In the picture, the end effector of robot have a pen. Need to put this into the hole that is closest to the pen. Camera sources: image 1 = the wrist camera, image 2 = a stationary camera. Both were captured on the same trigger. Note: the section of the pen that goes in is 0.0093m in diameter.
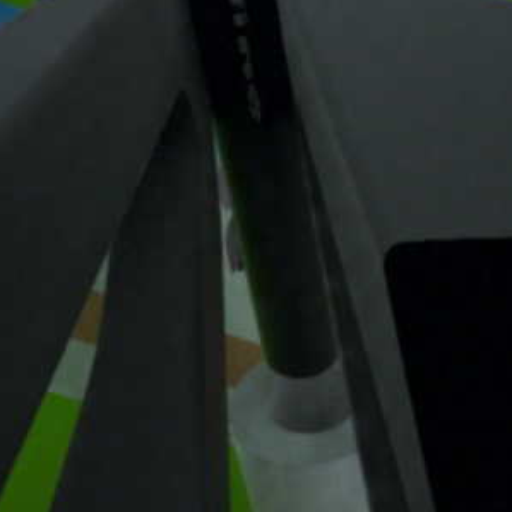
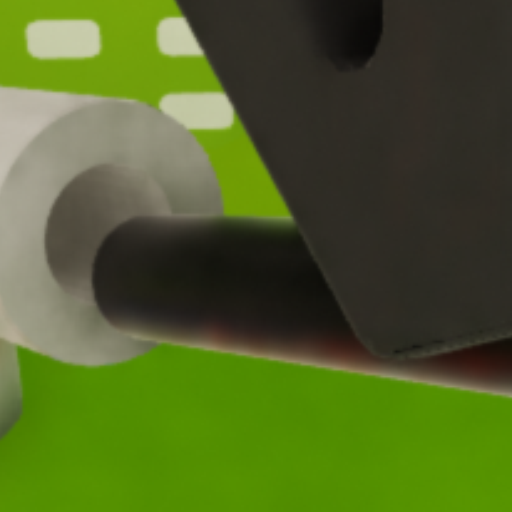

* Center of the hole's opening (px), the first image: (312, 398)
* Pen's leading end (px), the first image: (303, 352)
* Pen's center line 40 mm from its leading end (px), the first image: (246, 47)
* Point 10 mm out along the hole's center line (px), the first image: (299, 333)
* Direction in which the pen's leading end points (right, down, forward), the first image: [0.16, 0.81, 0.56]
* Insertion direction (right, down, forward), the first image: [0.19, 0.86, 0.47]
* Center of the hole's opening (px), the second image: (109, 235)
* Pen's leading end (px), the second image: (142, 276)
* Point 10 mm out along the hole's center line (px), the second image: (175, 251)
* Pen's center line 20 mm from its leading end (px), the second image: (288, 288)
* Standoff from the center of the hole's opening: 5 mm
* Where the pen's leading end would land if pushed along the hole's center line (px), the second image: (111, 267)
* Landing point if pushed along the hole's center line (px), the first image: (309, 384)
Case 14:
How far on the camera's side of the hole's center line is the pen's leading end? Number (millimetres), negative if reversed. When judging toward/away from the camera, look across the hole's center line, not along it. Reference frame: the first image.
-3
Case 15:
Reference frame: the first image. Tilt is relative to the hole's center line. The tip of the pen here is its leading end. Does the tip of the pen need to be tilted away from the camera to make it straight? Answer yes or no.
no
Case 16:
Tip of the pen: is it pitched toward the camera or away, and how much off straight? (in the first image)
Away, 6°
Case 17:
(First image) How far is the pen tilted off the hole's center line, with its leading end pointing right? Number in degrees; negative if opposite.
-1
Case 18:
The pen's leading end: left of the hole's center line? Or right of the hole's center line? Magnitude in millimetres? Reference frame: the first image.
0 mm
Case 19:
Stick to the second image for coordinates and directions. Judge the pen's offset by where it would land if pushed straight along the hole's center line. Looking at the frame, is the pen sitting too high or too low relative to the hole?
Too low
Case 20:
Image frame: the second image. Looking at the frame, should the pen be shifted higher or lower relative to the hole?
Higher
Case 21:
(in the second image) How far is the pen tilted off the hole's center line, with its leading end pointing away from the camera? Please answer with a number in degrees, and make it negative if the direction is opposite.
3
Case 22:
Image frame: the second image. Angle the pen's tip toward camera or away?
toward
